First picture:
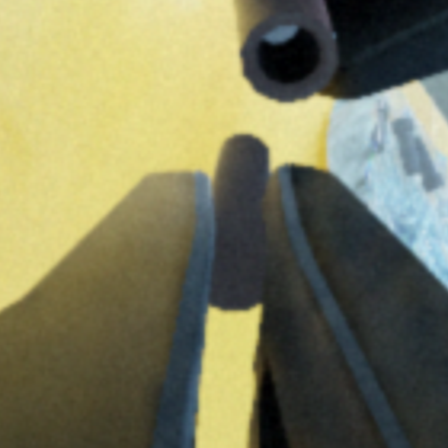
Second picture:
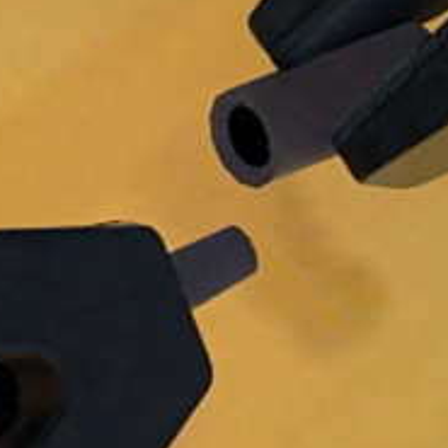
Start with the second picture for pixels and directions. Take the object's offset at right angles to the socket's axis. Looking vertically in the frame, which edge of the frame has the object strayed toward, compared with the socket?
The bottom edge

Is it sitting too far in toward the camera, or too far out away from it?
Too far out away from it

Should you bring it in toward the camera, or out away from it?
In toward the camera

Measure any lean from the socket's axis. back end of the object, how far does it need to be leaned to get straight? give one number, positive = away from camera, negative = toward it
-5°

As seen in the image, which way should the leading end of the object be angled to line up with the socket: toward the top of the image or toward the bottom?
bottom

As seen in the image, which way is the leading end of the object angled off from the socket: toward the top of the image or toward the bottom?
top
